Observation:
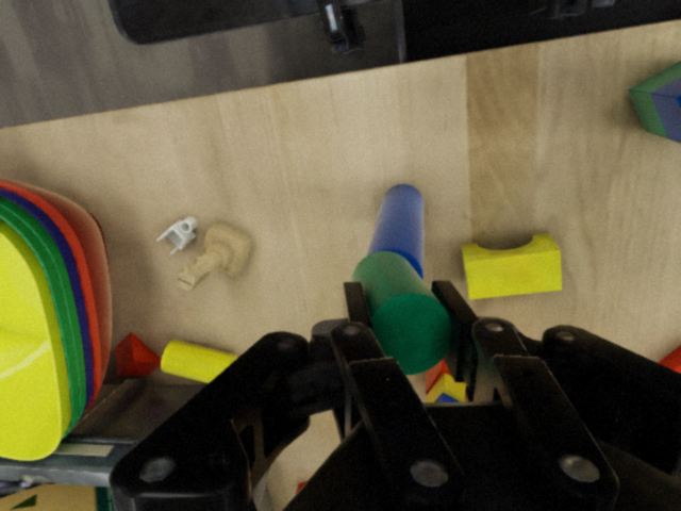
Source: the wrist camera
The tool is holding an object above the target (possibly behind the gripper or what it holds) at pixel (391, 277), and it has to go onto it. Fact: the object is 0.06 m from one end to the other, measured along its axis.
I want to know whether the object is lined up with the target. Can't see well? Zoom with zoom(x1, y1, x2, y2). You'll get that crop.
zoom(260, 210, 500, 450)
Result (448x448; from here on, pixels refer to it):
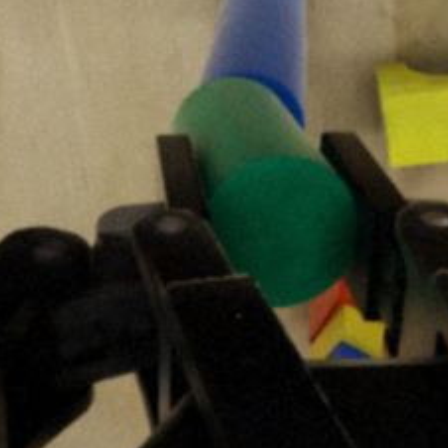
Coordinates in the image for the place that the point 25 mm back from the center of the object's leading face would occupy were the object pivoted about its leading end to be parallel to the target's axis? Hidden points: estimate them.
(219, 185)
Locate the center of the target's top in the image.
(246, 126)
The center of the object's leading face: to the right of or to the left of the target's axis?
left
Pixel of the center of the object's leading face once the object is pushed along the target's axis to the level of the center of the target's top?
(232, 121)
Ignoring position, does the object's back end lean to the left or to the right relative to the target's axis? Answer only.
right
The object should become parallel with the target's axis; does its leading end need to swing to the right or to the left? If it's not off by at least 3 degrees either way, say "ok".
right
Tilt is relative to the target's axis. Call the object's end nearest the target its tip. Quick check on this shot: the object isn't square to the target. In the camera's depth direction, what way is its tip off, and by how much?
Away from the camera, 12°
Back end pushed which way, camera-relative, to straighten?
Away from the camera.
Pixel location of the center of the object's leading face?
(230, 133)
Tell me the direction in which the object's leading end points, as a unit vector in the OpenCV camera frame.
[-0.06, -0.25, 0.97]
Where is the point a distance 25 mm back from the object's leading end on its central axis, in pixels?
(247, 168)
